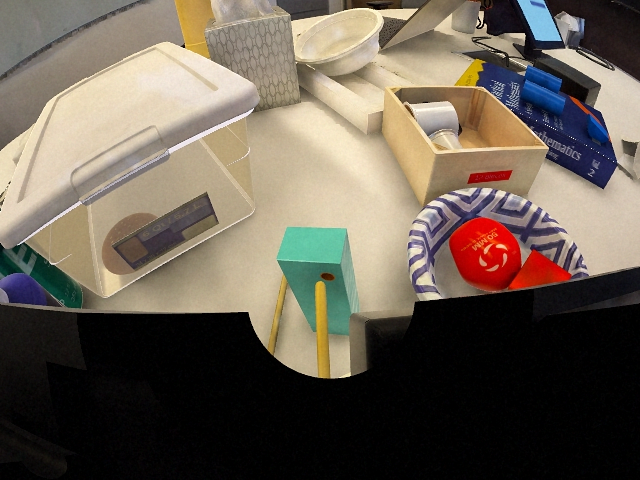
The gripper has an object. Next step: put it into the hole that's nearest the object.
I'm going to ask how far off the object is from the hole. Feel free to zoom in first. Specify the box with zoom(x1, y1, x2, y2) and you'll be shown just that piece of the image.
zoom(260, 220, 370, 330)
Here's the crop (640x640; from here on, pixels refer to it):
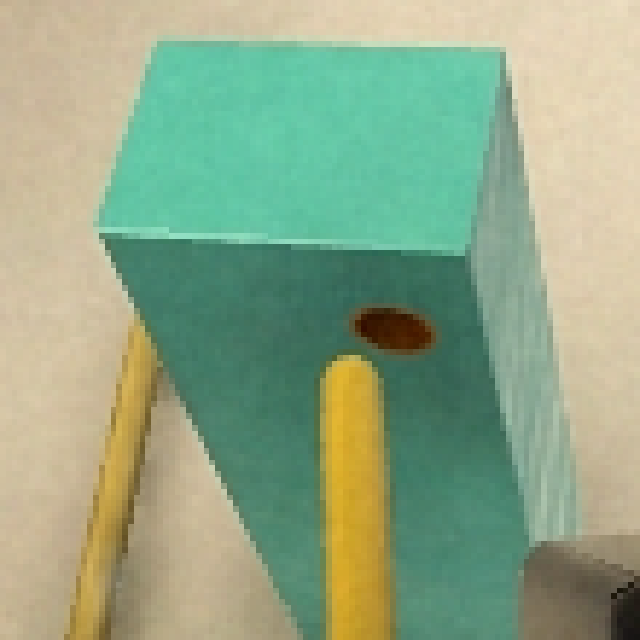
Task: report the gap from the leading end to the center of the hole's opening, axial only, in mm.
6.5
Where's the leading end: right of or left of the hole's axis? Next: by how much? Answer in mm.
2.7 mm left
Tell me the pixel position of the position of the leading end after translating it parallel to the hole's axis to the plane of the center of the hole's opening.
(366, 297)
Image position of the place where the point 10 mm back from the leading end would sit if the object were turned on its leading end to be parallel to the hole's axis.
(325, 481)
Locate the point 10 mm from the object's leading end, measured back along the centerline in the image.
(355, 483)
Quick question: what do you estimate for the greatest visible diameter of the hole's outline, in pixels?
74
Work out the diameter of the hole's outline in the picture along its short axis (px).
38
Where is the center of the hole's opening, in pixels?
(393, 330)
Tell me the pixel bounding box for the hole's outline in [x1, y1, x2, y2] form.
[357, 310, 429, 350]
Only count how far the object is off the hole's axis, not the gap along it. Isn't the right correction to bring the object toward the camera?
No
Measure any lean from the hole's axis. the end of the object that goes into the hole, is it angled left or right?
left
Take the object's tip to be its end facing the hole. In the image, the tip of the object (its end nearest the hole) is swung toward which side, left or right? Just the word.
left
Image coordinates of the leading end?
(350, 367)
